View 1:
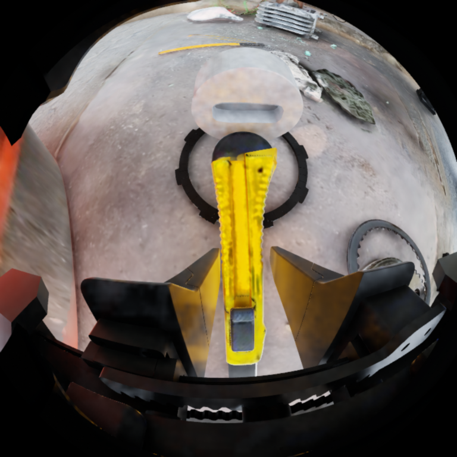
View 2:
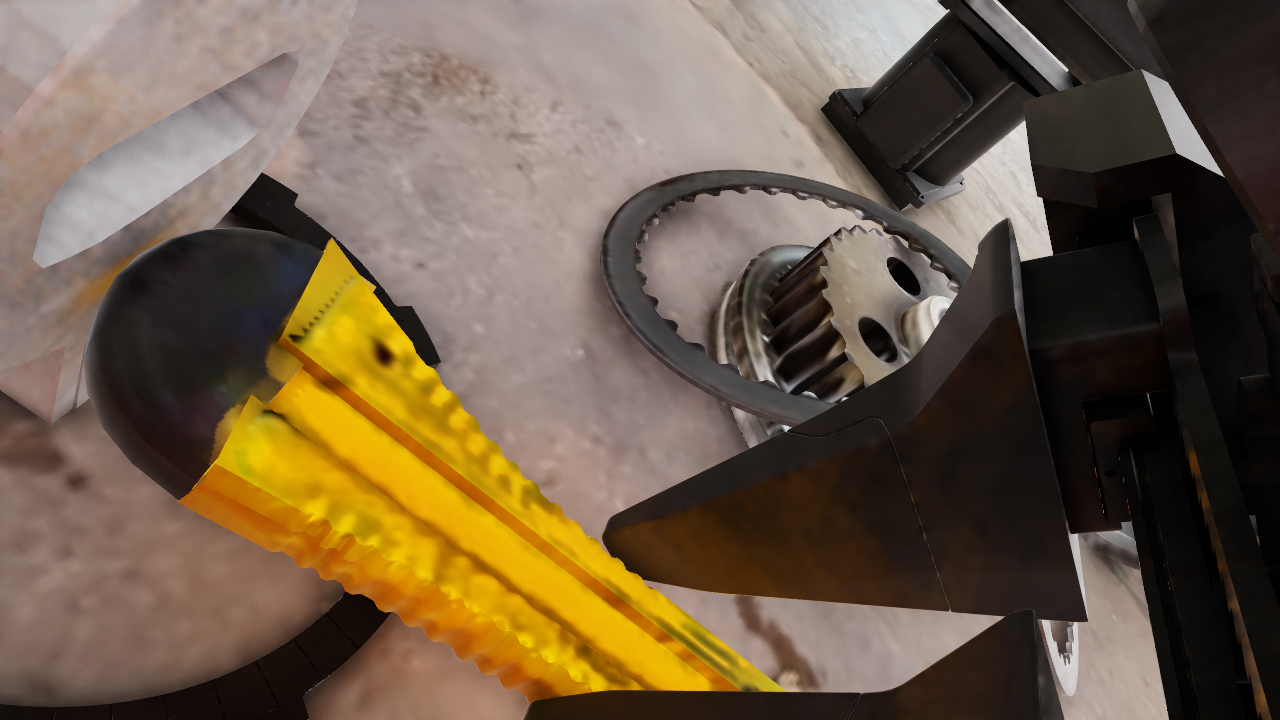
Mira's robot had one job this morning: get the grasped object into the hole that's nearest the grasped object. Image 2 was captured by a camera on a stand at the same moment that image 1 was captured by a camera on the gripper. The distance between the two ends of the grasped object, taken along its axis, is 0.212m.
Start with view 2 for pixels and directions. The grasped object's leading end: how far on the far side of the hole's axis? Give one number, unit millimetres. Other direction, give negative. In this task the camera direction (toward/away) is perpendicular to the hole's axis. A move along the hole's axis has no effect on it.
15
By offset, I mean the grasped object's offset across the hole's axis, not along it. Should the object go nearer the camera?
Yes
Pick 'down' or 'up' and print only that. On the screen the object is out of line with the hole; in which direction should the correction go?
up
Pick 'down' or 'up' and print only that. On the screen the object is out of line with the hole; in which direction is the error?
down
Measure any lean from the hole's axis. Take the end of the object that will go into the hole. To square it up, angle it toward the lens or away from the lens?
Away from the lens
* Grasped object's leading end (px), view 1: [242, 133]
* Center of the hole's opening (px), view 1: [247, 113]
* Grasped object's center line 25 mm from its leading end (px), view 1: [244, 164]
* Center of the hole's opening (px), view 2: [181, 152]
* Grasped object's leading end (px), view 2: [132, 266]
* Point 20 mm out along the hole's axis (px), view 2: [319, 258]
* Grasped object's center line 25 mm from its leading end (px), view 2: [288, 384]
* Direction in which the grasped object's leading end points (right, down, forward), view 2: [-0.74, -0.63, -0.23]
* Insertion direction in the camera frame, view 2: [-0.76, -0.62, -0.18]
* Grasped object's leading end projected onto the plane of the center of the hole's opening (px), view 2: [129, 264]
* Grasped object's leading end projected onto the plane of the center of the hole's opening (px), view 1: [242, 133]
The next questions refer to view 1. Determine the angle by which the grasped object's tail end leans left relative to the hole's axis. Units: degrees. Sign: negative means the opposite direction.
-1
